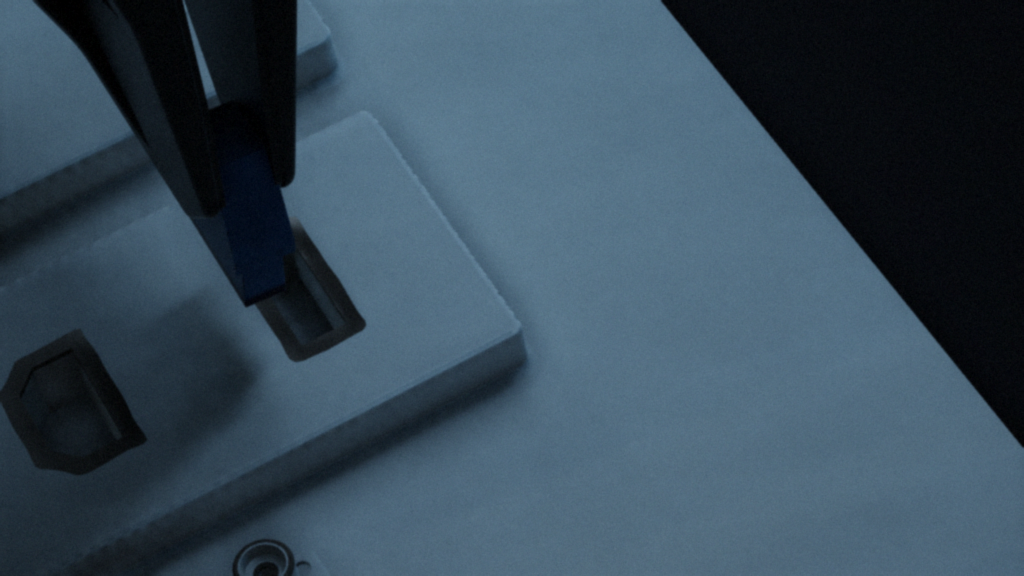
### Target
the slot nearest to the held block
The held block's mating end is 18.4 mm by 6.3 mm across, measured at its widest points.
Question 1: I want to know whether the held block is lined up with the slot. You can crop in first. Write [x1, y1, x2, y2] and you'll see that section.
[40, 90, 410, 460]
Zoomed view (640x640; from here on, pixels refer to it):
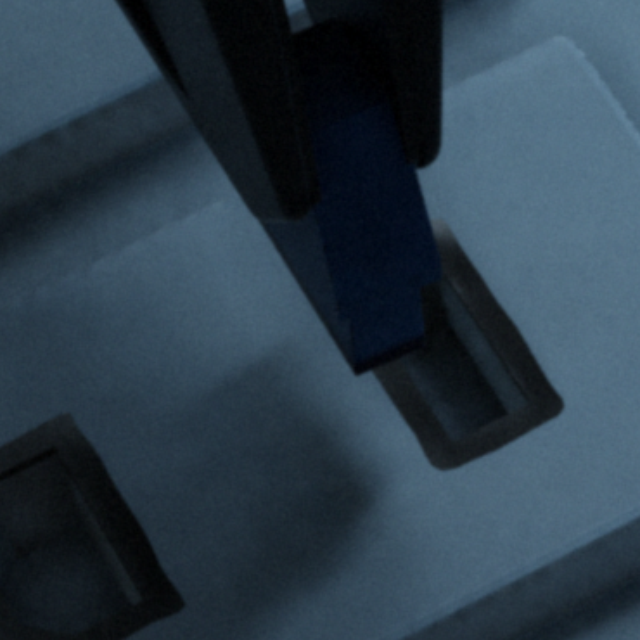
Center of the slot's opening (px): [440, 344]
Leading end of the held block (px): [341, 282]
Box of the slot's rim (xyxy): [351, 248, 531, 443]
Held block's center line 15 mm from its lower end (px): [328, 168]
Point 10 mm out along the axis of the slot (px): [420, 272]
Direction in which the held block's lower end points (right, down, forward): [0.00, 0.60, 0.80]
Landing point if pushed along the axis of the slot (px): [368, 373]
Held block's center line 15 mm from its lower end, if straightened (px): [306, 169]

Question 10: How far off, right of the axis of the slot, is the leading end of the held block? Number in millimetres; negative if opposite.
-6

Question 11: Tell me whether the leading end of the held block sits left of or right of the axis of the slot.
Left

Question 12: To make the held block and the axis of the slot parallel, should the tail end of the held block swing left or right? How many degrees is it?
7 deg left

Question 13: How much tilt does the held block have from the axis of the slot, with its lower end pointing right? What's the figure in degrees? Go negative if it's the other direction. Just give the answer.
-7

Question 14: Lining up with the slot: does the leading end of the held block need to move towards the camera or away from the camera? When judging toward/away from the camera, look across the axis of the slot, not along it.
Away

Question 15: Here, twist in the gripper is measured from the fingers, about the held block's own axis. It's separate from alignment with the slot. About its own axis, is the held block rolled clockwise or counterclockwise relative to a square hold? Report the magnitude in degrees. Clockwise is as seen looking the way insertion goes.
1 deg clockwise

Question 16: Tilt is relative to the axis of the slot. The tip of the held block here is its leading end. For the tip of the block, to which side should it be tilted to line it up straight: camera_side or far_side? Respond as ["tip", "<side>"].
["tip", "camera_side"]

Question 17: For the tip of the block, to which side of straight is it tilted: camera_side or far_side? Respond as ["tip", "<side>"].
["tip", "far_side"]
